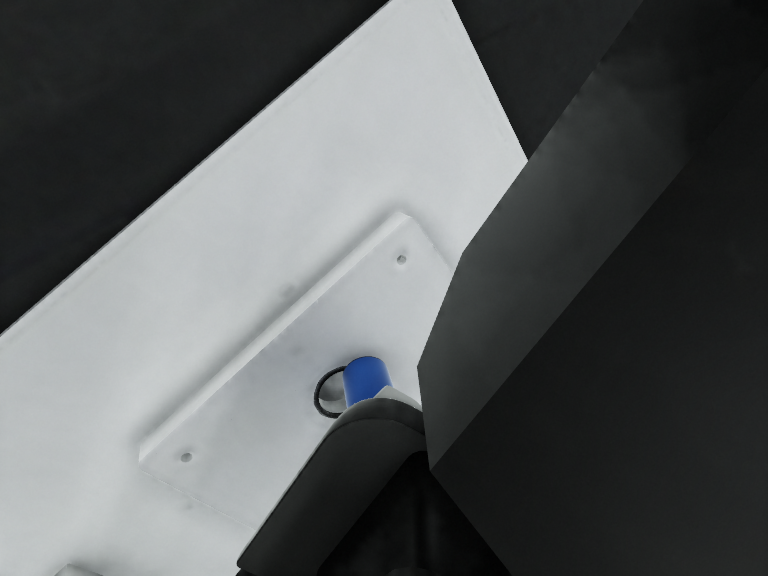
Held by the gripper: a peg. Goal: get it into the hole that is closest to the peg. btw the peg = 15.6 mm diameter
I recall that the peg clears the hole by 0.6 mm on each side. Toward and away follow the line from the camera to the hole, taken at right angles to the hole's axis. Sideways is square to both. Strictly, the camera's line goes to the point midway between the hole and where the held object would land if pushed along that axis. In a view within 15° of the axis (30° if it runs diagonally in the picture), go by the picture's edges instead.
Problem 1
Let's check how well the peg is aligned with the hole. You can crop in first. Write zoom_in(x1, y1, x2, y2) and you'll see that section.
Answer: zoom_in(280, 290, 450, 460)
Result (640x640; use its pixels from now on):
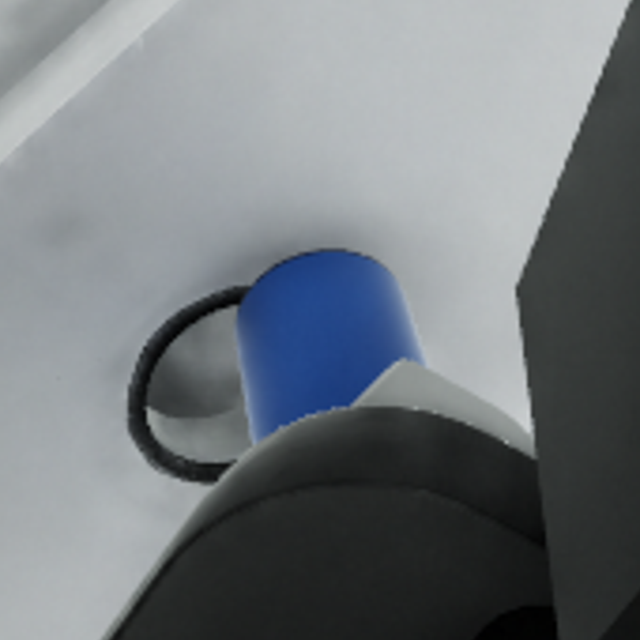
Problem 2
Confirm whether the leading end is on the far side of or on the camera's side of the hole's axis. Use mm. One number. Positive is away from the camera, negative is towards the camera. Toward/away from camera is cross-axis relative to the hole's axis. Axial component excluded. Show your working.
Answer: Leading end at (320, 318), hole at (237, 386)
Gap along the axis ≈ 2.4 mm
Pushed straight in, it lands at (311, 305)
Its miss has a component of 25.9 px towards the camera
Scale that way ≈ 8.83 px/mm
Offset = 25.9 / 8.83 = 2.9 mm
=> -2.9
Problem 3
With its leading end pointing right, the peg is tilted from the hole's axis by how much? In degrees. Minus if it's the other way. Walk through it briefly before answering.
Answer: Leading end at (320, 318)
10 mm back along its center line: (338, 391)
If it were straight, that would be at (363, 379)
The difference has a component of 27.8 px left
At about 12.06 px/mm, that's 27.8 / 12.06 = 2.3 mm
Its tail end leans asin(2.3 / 10) = 13° that way, so its leading end points right
=> 13
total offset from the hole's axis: 9.9 mm
